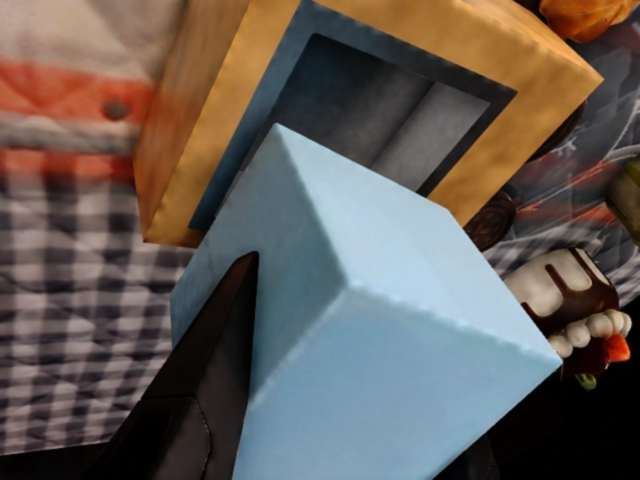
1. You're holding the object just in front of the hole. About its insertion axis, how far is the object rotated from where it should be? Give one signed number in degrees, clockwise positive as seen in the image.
+7°
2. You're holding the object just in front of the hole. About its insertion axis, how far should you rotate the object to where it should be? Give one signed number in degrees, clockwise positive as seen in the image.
-7°
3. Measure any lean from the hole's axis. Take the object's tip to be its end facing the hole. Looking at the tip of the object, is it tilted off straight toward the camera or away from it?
Away
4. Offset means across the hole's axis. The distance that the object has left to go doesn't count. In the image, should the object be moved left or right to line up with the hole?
Right
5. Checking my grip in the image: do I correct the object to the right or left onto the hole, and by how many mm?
Right, 21.5 mm
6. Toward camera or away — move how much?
12.1 mm toward the camera.
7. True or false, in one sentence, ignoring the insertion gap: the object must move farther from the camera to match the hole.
False, it must not move farther from the camera.
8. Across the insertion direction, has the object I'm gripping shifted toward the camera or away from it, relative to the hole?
It has shifted away from the camera.
